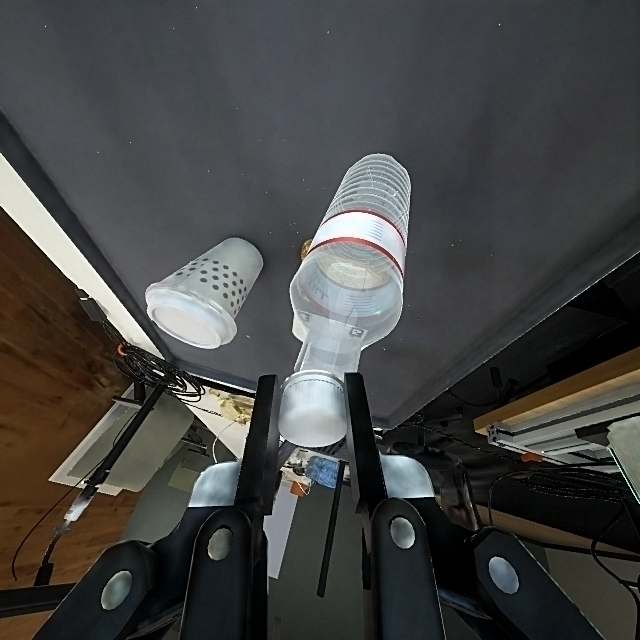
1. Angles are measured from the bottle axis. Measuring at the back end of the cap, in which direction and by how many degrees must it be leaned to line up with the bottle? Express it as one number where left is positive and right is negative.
+11.9°

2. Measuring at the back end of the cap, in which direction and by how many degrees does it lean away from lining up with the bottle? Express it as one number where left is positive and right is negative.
-11.9°

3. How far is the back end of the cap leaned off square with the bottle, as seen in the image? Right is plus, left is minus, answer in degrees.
11.9°

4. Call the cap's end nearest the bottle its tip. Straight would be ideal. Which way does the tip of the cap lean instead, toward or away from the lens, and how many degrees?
Away from the lens, 18.5°

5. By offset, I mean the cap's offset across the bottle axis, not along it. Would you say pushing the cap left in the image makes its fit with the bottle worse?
Yes

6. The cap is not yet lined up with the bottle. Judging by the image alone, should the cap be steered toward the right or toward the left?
Toward the right

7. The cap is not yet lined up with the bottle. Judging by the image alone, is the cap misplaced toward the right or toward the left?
Toward the left
